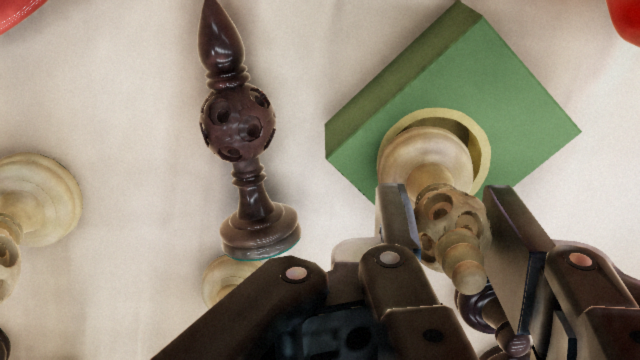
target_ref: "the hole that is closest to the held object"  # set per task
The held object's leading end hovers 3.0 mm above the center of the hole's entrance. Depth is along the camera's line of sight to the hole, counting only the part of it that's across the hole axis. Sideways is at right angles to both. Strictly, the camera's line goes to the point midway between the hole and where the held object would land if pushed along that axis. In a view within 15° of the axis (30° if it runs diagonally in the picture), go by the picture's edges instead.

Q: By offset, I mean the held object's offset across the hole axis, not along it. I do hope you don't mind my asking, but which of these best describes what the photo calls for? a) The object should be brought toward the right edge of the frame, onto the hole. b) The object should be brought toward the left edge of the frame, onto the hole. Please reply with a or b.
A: a

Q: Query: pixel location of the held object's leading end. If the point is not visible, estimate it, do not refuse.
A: [423, 168]

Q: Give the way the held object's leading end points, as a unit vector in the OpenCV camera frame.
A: [0.00, -0.40, 0.91]

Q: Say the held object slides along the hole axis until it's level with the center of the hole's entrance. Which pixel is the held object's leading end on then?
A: [422, 165]

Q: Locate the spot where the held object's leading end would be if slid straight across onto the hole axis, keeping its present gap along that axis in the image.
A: [435, 165]

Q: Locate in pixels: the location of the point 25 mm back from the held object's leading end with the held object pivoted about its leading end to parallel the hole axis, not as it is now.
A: [437, 203]
